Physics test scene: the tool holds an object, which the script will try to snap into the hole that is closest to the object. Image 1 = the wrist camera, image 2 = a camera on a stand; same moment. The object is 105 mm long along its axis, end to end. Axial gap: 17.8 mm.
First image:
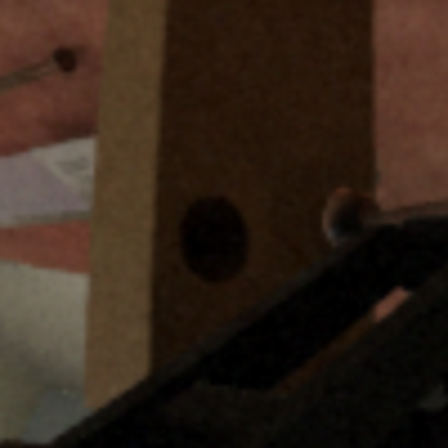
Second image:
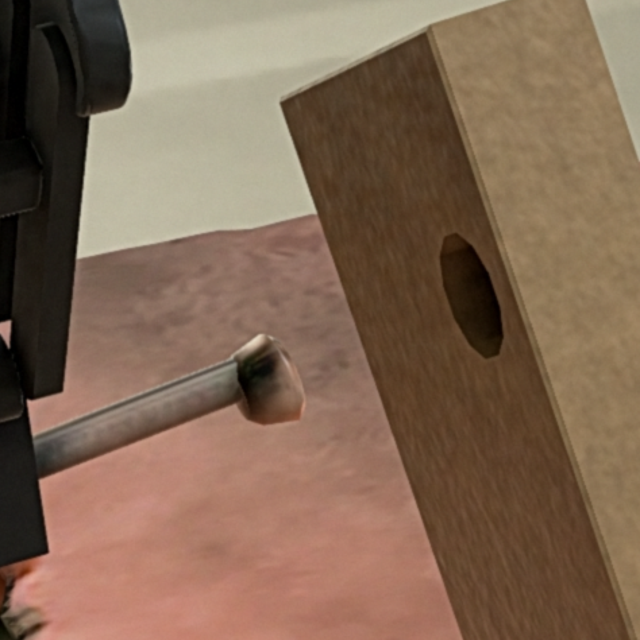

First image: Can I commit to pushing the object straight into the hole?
No. Swing the object's rear end 5 degrees to the near side, pivoting on its leading end. Shift the object 7.7 mm to the near side. Then slide it straight in.
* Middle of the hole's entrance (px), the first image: (215, 239)
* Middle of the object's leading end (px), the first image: (339, 224)
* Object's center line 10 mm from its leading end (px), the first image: (398, 214)
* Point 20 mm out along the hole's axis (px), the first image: (311, 227)
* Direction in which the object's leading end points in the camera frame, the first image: [-0.78, 0.24, 0.59]
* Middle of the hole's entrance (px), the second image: (471, 296)
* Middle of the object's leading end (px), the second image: (289, 373)
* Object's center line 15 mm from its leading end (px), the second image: (149, 428)
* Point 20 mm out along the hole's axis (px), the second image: (288, 359)
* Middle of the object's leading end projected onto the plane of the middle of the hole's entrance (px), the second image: (449, 317)
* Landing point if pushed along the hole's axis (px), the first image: (254, 234)
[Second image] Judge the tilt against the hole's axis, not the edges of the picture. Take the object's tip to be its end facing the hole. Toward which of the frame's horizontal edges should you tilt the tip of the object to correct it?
Toward the bottom edge
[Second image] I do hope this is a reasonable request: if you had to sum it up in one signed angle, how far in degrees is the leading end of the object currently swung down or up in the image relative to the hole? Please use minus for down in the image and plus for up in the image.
+2°
